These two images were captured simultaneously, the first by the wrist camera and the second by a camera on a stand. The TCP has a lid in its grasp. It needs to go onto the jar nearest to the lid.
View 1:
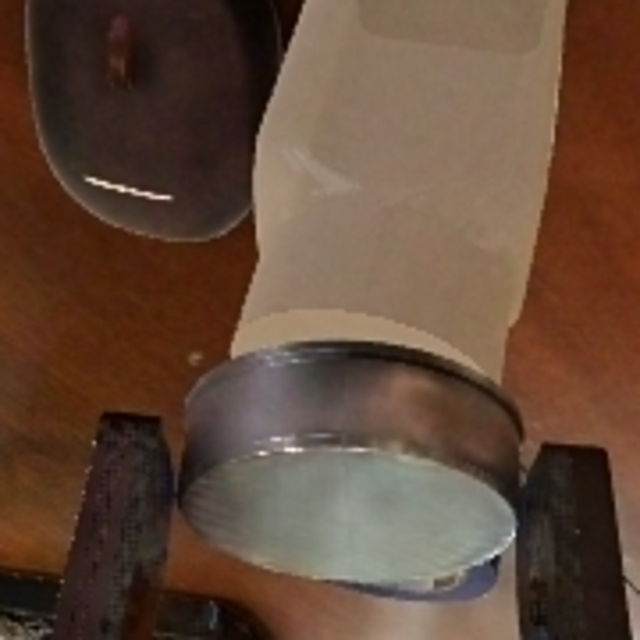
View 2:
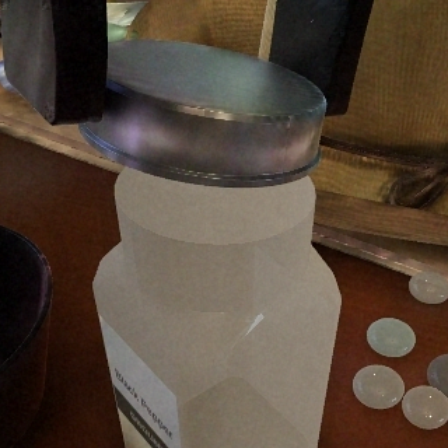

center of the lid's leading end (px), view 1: (353, 428)
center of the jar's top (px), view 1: (362, 385)
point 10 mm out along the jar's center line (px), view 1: (346, 454)
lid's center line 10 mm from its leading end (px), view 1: (348, 505)
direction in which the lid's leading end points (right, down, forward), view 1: [0.05, -0.73, 0.68]
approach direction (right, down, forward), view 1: [0.20, -0.73, 0.65]
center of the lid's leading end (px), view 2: (207, 137)
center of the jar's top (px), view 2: (219, 186)
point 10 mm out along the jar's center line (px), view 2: (217, 139)
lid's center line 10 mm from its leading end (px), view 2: (210, 84)
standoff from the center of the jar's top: 8.3 mm
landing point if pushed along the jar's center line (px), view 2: (208, 175)
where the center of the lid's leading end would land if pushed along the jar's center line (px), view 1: (367, 370)
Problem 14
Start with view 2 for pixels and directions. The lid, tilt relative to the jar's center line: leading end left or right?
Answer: left
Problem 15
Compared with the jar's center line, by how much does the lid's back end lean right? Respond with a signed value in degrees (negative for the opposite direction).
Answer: 7
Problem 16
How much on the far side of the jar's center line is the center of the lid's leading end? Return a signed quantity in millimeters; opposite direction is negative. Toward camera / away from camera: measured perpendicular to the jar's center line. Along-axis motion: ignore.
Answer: 4.3
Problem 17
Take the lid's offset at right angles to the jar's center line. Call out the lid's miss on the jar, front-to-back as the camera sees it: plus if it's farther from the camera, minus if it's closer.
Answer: +4.3 mm
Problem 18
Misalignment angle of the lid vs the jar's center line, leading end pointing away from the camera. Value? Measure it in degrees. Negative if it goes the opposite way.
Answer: -6
